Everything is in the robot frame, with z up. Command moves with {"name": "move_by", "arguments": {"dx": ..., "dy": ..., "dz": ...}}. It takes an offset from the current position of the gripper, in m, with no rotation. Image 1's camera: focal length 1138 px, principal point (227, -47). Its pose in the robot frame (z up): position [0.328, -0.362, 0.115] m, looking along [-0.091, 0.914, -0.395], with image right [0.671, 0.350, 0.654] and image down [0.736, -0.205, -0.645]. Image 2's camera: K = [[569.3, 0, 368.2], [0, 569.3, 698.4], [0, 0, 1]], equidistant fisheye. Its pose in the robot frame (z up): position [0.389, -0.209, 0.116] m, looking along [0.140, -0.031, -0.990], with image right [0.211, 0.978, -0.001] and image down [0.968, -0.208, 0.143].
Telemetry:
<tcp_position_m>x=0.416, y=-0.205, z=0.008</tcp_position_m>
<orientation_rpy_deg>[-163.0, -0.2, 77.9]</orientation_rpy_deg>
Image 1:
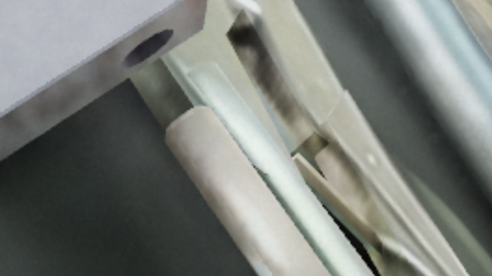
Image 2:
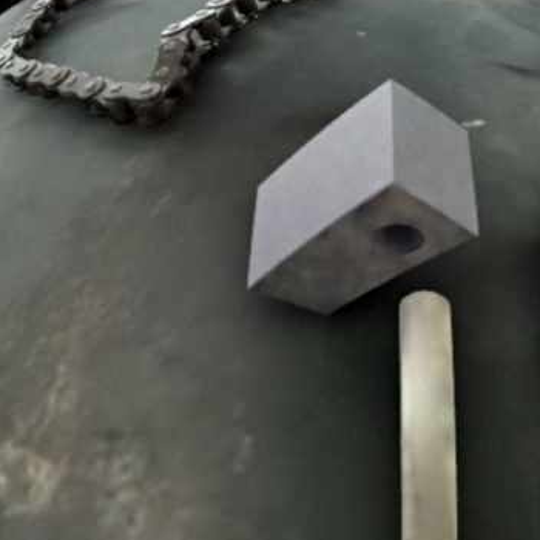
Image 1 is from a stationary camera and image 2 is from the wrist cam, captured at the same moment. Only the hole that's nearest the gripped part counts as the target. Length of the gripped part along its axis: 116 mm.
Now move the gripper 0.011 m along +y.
{"name": "move_by", "arguments": {"dx": 0.000, "dy": 0.011, "dz": 0.000}}
